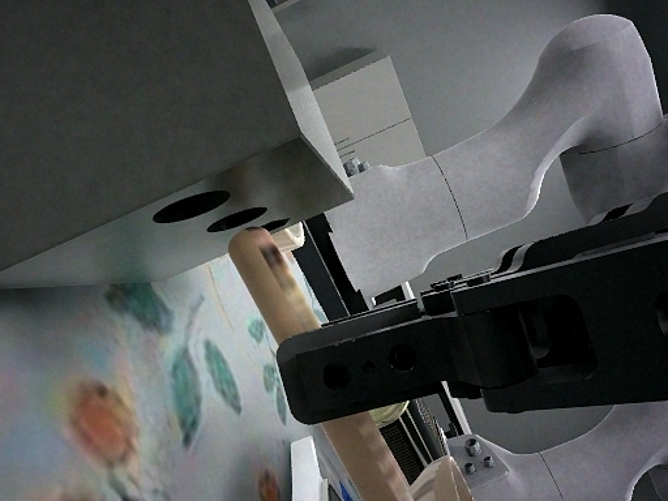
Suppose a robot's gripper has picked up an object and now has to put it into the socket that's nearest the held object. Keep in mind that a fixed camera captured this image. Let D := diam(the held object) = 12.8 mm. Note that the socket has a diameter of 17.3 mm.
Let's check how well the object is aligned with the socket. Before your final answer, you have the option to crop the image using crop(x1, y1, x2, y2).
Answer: crop(140, 170, 370, 400)
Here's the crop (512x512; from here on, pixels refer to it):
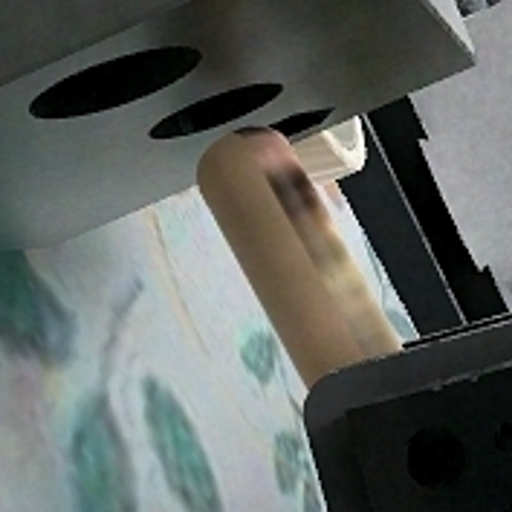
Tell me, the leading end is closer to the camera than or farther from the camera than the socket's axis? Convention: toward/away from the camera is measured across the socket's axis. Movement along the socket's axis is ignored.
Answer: Farther
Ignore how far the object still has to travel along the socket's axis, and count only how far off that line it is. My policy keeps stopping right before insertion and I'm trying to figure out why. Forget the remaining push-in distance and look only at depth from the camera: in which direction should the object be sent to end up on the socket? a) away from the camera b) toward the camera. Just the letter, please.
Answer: b
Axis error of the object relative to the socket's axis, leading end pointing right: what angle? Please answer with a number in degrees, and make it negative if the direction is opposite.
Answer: -7.4
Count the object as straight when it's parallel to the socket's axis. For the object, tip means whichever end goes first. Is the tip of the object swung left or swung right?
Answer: It's swung left.
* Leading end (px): (228, 138)
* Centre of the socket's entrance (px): (216, 111)
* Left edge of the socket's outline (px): (148, 136)
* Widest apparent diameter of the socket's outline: 143 px
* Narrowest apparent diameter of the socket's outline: 30 px
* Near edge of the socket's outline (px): (210, 96)
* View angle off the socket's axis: 77.8 degrees
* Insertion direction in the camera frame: [-0.37, -0.92, 0.09]
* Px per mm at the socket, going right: 8.2
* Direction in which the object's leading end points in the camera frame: [-0.49, -0.86, 0.12]
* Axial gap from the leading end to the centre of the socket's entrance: 2.8 mm
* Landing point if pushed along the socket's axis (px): (220, 118)
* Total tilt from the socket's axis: 7.8 degrees
